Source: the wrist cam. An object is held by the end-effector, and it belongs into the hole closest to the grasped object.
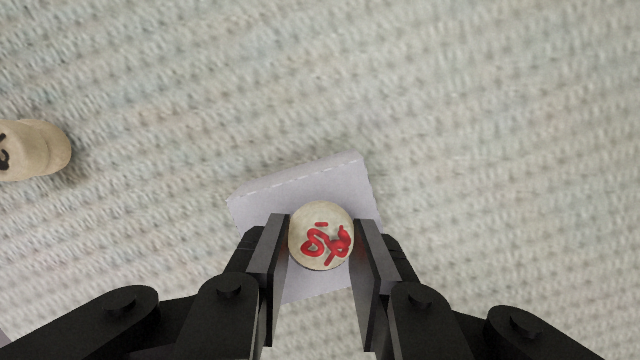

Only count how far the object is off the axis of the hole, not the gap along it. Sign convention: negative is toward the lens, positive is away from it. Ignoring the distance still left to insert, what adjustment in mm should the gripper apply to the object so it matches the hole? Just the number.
6
